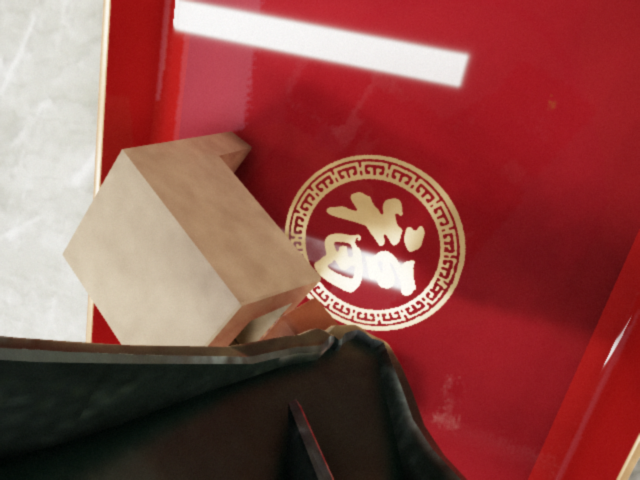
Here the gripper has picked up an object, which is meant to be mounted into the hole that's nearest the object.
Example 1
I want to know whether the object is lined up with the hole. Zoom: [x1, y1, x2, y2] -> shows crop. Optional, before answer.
[150, 230, 330, 410]
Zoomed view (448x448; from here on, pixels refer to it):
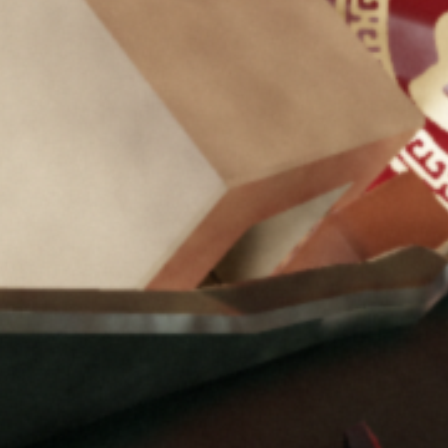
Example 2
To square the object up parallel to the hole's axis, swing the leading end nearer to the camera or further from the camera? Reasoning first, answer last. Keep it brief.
If it were straight, the object would be seen about 78° from end-on
It's seen about 74° from end-on
Its tail end leans 78 - 74 = 4° nearer to the camera, so its leading end points further from the camera
Final answer: nearer
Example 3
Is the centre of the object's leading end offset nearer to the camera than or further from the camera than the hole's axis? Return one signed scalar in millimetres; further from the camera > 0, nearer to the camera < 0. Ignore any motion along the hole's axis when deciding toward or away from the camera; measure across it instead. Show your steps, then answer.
Leading end at (313, 242), hole at (247, 267)
Gap along the axis ≈ 4.0 mm
Pushed straight in, it lands at (287, 208)
Its miss has a component of 21.6 px nearer to the camera
Scale that way ≈ 2.5 px/mm
Offset = 21.6 / 2.5 = 8.6 mm
Final answer: -8.6
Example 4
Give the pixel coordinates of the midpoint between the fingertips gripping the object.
(349, 310)
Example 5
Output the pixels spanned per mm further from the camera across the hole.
2.4
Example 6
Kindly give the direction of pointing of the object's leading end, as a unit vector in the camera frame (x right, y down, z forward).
[-0.62, -0.70, 0.35]
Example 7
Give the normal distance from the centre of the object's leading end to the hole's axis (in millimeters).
10.6 mm
